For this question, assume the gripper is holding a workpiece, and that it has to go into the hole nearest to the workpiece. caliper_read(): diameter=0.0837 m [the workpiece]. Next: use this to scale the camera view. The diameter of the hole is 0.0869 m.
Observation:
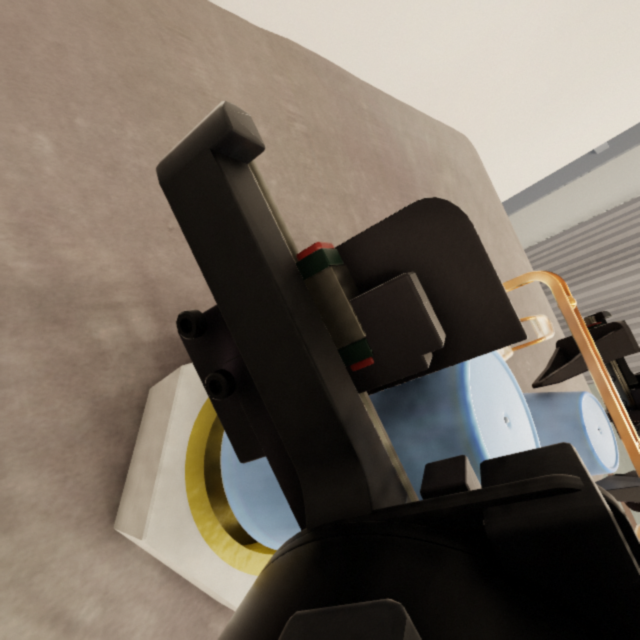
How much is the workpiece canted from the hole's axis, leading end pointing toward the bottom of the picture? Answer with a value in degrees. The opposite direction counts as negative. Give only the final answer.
1
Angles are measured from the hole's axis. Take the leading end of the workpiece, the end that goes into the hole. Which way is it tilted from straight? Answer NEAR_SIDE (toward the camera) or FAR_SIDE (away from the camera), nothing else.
NEAR_SIDE
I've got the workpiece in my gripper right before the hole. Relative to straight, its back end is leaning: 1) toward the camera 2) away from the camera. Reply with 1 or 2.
2
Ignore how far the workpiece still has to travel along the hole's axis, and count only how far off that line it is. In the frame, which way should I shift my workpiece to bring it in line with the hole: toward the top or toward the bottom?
bottom
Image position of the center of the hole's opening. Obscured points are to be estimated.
(283, 456)
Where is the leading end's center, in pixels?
(292, 453)
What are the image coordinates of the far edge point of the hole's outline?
(343, 450)
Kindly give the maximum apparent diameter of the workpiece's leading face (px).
176
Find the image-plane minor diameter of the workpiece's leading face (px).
127
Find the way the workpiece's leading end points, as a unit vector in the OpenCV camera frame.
[-0.70, 0.34, 0.63]
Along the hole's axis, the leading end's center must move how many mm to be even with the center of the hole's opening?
8.7 mm
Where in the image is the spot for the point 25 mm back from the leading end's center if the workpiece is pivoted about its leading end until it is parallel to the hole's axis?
(323, 450)
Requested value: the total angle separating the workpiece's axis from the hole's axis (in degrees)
6
